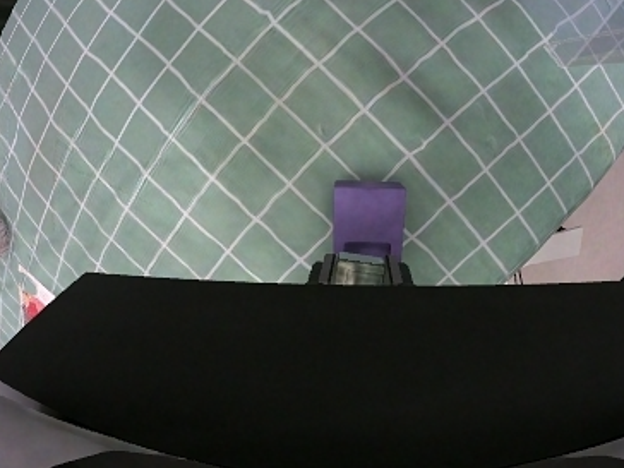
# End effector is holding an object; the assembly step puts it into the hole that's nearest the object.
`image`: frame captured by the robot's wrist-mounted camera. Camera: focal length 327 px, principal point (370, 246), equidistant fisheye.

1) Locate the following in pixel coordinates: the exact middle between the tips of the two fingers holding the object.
(360, 272)
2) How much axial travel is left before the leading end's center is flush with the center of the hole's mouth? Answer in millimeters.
Can't tell exactly at this size: roughly 3 to 27 mm. A closer look would settle it.
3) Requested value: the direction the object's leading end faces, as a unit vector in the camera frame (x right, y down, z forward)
[-0.07, -0.24, 0.97]
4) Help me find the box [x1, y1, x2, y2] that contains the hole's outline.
[343, 241, 391, 274]
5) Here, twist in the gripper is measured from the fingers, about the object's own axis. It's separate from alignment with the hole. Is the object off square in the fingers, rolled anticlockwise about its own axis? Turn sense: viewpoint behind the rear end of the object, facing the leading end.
no
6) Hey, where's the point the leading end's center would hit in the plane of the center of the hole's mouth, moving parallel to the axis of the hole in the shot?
(357, 263)
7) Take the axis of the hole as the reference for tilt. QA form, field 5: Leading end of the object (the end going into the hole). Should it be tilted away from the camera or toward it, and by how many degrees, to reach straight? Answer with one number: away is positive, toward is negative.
-7°
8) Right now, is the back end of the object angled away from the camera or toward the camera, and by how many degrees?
Toward the camera, 7 degrees
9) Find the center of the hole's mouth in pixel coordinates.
(366, 258)
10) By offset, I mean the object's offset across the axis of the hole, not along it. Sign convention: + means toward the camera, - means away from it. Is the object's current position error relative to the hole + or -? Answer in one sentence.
The error is -.
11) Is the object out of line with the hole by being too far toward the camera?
No
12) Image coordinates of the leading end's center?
(358, 269)
